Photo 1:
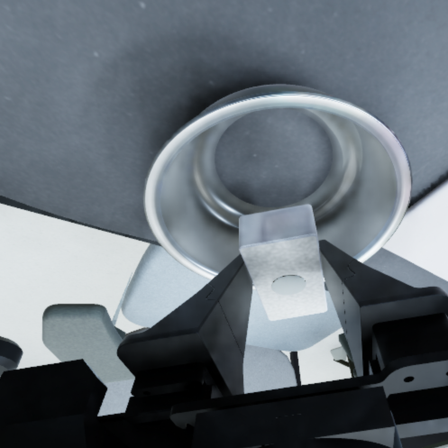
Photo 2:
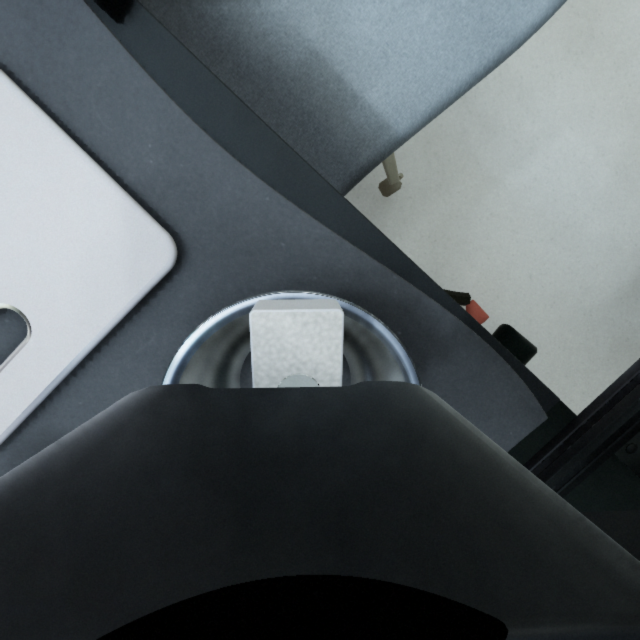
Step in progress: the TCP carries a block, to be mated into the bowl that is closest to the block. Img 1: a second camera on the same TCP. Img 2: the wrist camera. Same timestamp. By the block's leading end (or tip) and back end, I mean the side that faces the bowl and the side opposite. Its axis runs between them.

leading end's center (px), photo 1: x=286, y=254
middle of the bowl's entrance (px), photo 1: x=281, y=218
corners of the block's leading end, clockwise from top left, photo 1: x=237, y=215, x=311, y=202, x=322, y=283, x=267, y=292
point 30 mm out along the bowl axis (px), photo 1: x=286, y=266
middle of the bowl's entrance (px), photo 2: x=294, y=422
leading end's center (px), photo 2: x=298, y=373
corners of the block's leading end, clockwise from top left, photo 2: x=255, y=299, x=338, y=298, x=335, y=439, x=261, y=441
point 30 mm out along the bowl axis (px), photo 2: x=293, y=463
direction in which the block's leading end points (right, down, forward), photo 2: [-0.06, -0.26, 0.97]
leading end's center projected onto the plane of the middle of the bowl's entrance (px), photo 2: x=298, y=372
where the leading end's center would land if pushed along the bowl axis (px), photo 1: x=285, y=252
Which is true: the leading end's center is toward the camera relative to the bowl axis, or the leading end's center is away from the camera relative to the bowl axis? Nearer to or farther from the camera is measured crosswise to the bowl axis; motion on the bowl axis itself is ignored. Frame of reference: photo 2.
toward
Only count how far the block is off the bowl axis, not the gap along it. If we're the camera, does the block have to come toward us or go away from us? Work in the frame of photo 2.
away from us
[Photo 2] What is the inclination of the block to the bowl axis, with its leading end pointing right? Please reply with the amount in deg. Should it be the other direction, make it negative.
0
